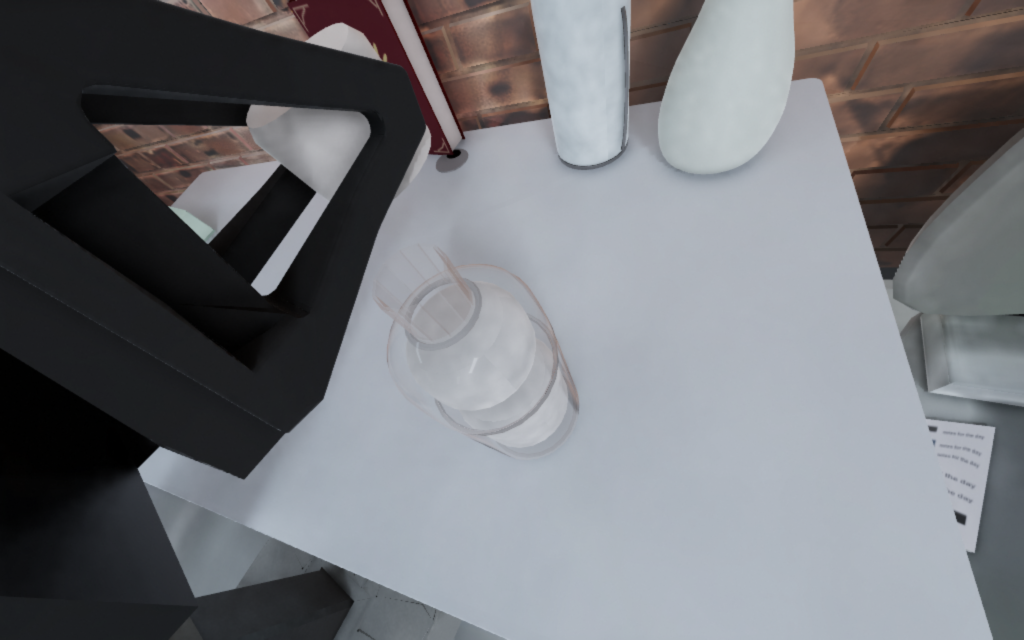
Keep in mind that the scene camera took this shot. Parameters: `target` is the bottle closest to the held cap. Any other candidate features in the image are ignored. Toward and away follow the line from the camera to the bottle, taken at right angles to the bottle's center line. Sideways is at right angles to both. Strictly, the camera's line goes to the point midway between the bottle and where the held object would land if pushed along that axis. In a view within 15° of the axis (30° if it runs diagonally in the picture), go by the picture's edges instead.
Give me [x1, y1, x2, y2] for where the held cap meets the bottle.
[210, 20, 560, 370]
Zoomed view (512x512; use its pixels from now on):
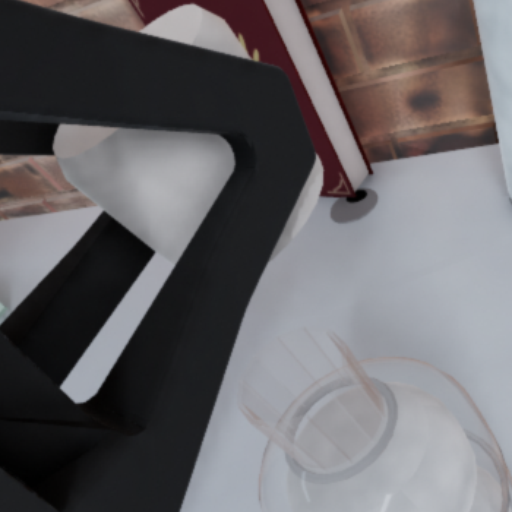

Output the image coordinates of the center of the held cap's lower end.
(251, 215)

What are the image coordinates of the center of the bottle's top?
(291, 374)

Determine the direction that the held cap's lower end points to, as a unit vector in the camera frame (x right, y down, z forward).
[0.40, 0.37, 0.84]

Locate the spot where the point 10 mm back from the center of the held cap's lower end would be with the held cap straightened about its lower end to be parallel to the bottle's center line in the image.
(221, 172)

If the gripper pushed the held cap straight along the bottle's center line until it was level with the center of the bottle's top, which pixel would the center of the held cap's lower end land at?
(325, 319)

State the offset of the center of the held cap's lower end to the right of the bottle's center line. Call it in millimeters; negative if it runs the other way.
16

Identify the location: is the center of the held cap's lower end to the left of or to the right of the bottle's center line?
right

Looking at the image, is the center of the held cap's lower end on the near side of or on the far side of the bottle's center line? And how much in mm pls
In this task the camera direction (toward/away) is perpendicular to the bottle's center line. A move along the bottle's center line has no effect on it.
9 mm to the far side

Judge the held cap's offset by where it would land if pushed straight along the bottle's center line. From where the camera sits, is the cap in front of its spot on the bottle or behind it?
behind

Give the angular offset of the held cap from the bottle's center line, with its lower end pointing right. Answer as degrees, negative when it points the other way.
9

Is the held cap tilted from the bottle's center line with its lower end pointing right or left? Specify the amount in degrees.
9 degrees right
